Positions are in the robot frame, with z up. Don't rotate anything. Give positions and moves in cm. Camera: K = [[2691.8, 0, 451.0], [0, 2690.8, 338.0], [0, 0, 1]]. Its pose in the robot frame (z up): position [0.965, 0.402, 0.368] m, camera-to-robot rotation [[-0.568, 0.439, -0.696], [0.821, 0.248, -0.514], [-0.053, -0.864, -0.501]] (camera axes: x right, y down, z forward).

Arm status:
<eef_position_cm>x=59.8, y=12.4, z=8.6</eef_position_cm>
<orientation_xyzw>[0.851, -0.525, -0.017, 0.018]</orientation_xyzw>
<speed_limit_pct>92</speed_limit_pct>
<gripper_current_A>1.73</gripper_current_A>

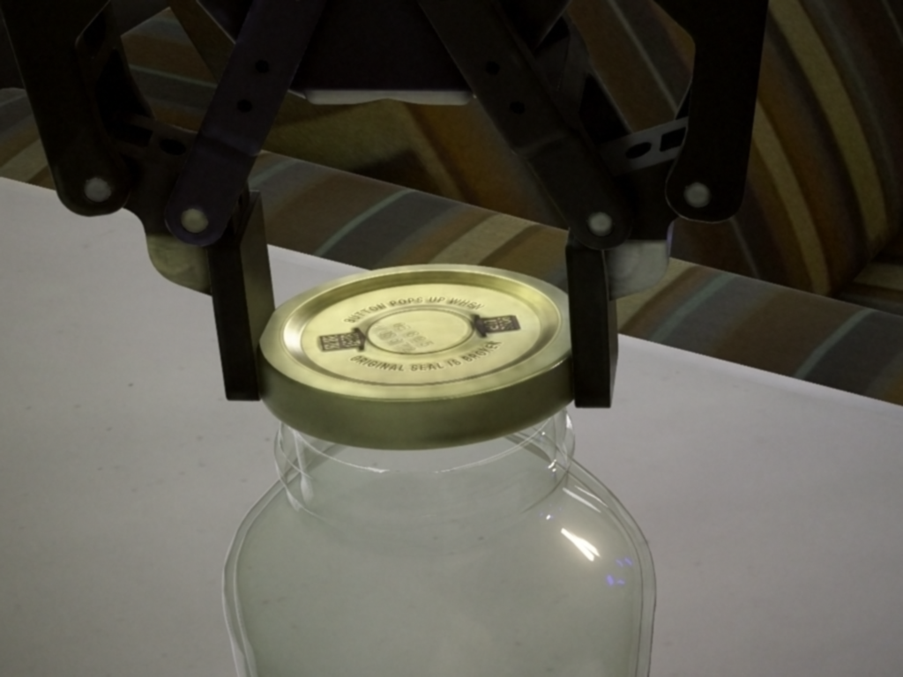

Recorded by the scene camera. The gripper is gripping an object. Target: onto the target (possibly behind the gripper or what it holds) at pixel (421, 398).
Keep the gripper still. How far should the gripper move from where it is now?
x=0.0, y=0.0, z=0.0
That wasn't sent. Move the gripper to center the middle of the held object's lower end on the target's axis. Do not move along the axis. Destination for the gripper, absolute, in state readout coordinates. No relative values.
x=59.8, y=12.3, z=8.6
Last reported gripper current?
1.73 A
